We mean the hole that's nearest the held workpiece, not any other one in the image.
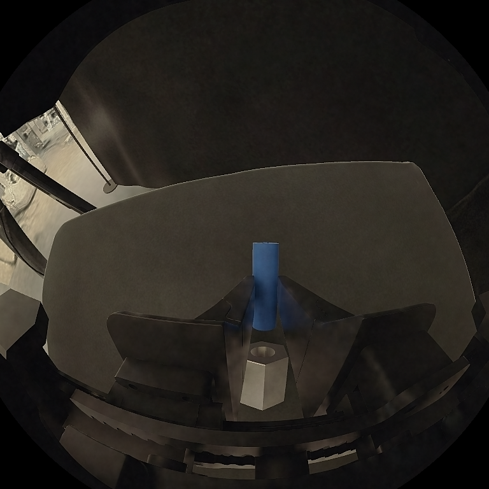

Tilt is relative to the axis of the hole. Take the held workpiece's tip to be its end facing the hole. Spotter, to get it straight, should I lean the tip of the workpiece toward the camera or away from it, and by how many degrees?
Toward the camera, 6.2°

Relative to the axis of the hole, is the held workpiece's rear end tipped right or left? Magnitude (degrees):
Right, 0.3 degrees

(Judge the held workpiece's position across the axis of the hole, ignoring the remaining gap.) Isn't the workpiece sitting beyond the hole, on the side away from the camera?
No

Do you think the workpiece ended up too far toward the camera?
Yes

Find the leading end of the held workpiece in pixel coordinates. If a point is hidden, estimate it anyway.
(264, 326)

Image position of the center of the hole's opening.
(263, 351)

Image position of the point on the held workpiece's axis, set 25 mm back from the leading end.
(265, 287)

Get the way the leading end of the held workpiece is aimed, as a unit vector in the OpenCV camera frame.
[0.00, 1.00, 0.05]

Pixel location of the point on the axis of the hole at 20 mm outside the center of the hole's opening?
(264, 325)

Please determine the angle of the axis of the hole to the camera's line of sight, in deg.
62.4 degrees

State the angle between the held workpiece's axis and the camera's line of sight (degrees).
63.3 degrees

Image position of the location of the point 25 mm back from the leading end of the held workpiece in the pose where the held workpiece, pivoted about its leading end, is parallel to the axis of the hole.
(265, 286)

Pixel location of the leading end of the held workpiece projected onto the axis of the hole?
(264, 322)

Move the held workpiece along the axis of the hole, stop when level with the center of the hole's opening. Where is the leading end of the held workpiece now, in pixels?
(263, 358)

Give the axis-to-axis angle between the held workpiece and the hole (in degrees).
6.2 degrees

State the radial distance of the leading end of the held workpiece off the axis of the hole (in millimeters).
9.2 mm
